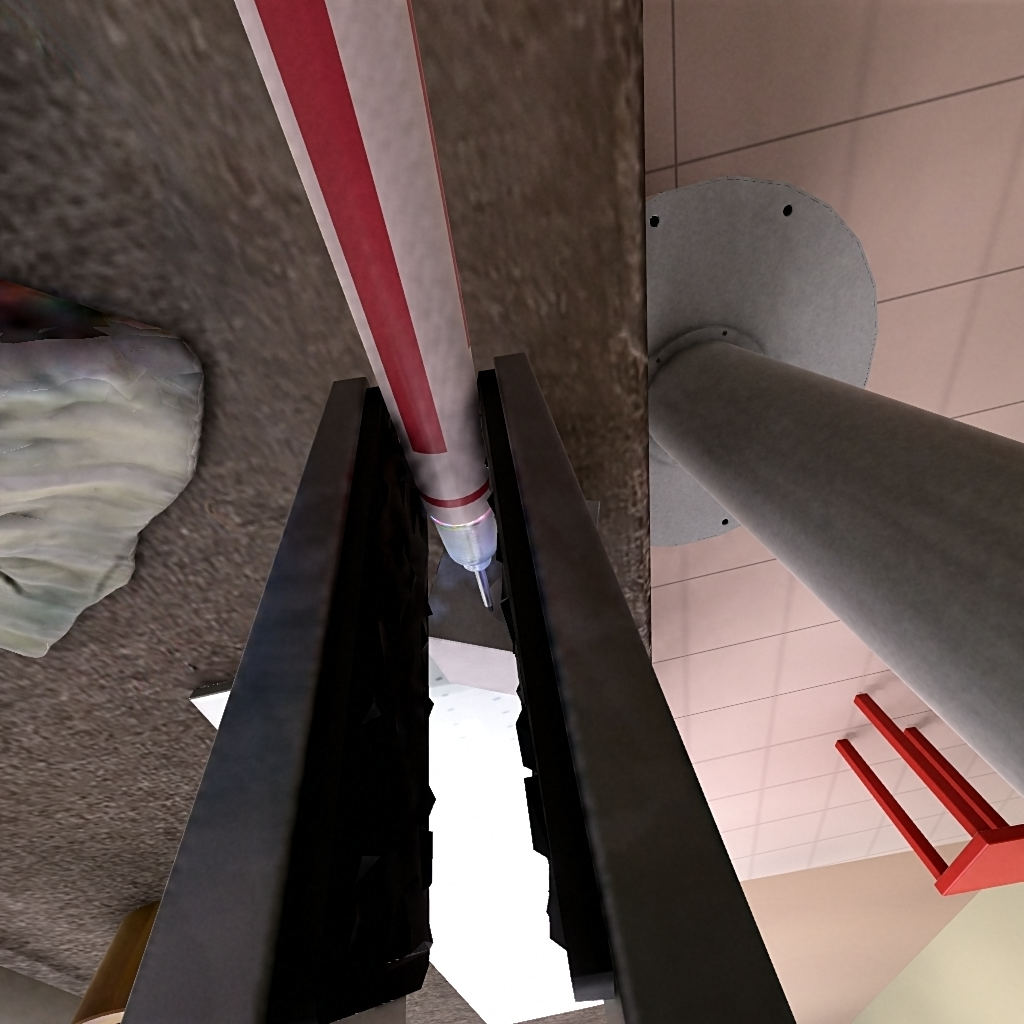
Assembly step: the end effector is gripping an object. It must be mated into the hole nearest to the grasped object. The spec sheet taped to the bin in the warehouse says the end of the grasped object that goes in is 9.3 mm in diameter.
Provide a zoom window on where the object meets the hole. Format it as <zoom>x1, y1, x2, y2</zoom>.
<zoom>420, 520, 610, 710</zoom>
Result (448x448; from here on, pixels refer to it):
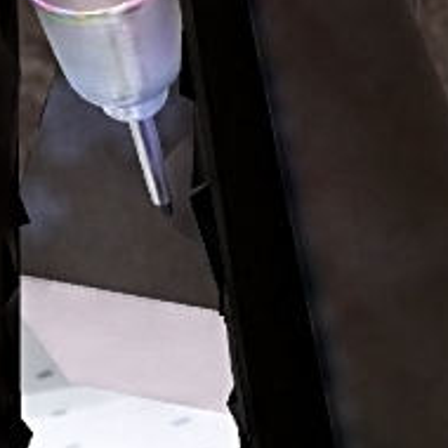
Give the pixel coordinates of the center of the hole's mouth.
[224, 184]
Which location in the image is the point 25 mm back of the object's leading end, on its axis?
[122, 50]
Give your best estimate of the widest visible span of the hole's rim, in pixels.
130 px
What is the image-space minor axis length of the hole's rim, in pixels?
122 px
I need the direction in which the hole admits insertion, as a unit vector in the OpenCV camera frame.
[0.05, 0.54, 0.84]
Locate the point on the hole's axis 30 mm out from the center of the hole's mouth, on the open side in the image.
[207, 24]
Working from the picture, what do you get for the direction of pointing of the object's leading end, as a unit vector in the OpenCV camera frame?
[0.09, 0.63, 0.77]
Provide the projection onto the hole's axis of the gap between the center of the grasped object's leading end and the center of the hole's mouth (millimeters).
5.4 mm
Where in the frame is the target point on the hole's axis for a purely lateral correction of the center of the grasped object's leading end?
[222, 162]
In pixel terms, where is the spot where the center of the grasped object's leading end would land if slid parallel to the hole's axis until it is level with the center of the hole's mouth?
[171, 234]
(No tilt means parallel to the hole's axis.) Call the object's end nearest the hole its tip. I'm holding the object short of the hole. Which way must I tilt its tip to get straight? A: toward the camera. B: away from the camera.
B
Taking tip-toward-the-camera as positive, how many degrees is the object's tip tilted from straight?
6.4 degrees
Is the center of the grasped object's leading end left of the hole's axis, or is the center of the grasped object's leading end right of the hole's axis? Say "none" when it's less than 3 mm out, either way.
Left
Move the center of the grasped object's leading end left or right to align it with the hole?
Right
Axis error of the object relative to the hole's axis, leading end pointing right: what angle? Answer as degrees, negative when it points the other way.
+1.4
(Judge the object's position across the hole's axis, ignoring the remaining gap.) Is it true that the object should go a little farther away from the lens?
Yes
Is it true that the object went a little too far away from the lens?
No
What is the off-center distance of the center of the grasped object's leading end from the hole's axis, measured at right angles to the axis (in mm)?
6.9 mm
